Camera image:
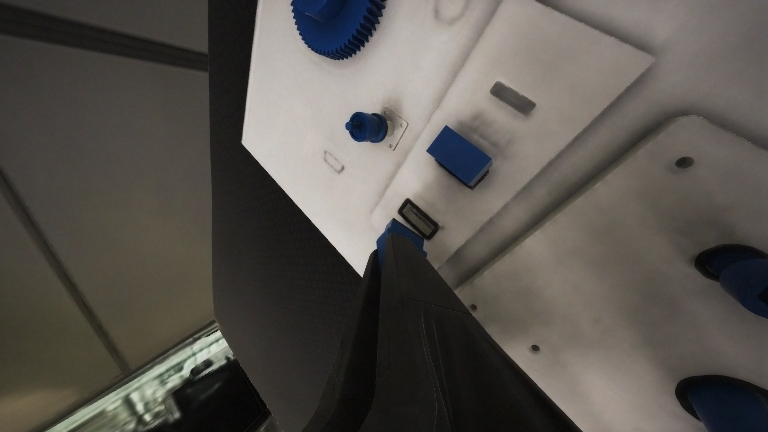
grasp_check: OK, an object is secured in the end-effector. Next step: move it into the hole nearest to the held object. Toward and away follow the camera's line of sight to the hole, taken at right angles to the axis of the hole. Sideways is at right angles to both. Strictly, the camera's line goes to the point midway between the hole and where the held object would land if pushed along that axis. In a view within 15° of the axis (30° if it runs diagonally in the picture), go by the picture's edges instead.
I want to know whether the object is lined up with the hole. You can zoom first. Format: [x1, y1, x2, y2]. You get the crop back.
[370, 160, 470, 260]
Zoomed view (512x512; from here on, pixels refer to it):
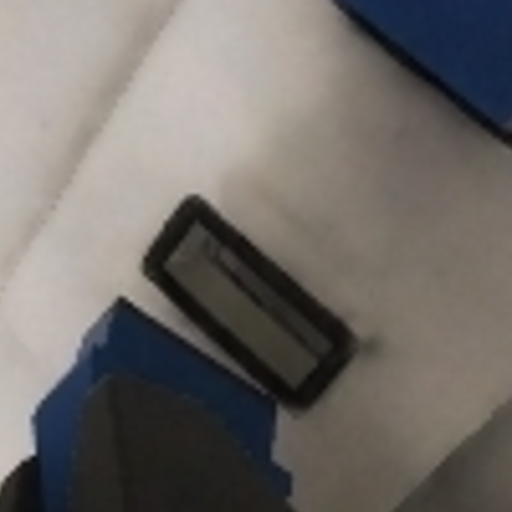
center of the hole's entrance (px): (243, 305)
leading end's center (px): (180, 369)
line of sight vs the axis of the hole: 31°
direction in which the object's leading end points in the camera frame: [0.22, -0.56, 0.80]
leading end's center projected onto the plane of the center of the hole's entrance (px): (252, 322)
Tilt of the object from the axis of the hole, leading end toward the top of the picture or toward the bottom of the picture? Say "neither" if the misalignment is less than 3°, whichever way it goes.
up
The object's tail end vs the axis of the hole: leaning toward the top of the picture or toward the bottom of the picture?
down
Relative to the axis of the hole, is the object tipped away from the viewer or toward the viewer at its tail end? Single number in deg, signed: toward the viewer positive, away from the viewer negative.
5
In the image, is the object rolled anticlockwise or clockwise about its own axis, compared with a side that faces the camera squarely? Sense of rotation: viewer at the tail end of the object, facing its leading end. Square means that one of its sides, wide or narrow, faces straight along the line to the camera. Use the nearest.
clockwise
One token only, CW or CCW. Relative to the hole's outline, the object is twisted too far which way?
CW
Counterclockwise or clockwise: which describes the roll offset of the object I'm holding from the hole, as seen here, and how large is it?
Clockwise, 6°.
